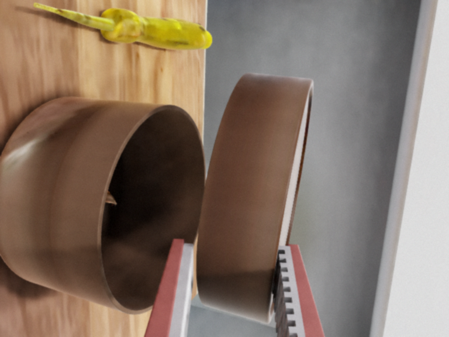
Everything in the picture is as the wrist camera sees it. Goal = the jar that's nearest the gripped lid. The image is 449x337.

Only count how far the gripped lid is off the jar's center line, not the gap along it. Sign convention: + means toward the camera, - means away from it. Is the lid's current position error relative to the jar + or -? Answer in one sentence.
The error is +.
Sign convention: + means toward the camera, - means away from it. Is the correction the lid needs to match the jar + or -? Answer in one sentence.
The correction is -.
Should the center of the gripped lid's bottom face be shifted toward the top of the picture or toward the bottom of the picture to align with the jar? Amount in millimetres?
Down, 14.1 mm
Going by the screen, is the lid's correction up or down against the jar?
The correction is down on the screen.
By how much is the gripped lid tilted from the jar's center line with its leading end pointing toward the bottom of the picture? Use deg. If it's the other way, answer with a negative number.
-1
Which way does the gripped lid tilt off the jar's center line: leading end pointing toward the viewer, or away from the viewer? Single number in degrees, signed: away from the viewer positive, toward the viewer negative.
-8
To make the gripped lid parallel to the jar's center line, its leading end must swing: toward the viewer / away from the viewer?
Away
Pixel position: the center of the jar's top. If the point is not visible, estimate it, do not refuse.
(164, 208)
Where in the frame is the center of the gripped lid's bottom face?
(233, 188)
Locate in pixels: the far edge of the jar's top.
(203, 212)
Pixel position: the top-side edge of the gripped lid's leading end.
(254, 78)
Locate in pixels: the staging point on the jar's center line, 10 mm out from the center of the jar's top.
(183, 212)
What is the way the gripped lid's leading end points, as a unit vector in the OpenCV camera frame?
[-0.96, -0.17, 0.21]
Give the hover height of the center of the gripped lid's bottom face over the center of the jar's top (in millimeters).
34.5 mm
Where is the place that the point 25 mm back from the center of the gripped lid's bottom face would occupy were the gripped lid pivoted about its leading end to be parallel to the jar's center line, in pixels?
(290, 198)
